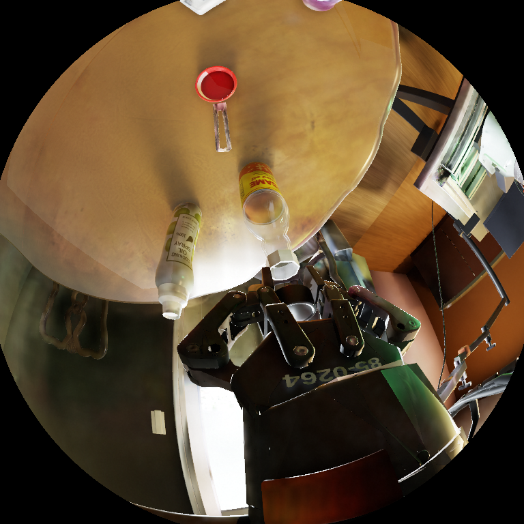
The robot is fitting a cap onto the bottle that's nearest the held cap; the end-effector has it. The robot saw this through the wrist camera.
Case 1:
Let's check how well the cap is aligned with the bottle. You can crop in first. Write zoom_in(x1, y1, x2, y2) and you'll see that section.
zoom_in(240, 250, 340, 350)
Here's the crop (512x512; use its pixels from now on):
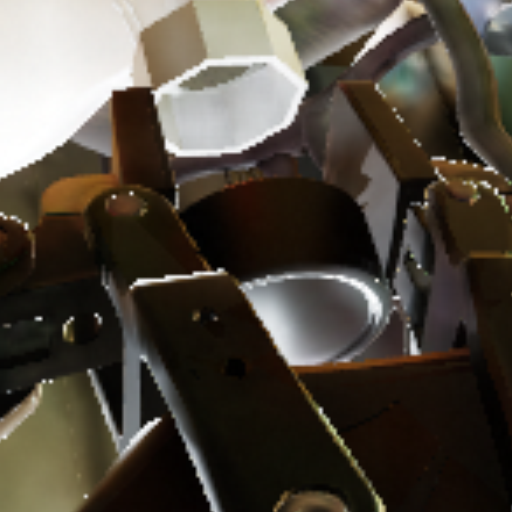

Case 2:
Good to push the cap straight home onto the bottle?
No. Swing the cap's back end 2° to the right and 9° further from the camera, pivoting on its leading end. Then guide it straight on.

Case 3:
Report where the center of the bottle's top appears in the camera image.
[225, 108]

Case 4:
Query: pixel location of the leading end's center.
[260, 245]

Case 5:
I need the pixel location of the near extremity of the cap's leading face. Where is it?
[242, 177]

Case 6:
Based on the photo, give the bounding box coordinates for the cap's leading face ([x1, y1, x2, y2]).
[152, 172, 365, 305]

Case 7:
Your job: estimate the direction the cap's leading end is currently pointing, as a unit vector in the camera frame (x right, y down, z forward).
[-0.08, -0.67, 0.74]

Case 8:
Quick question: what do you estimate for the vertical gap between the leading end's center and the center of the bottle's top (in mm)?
28.2

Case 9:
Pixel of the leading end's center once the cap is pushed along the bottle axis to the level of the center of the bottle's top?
[222, 106]
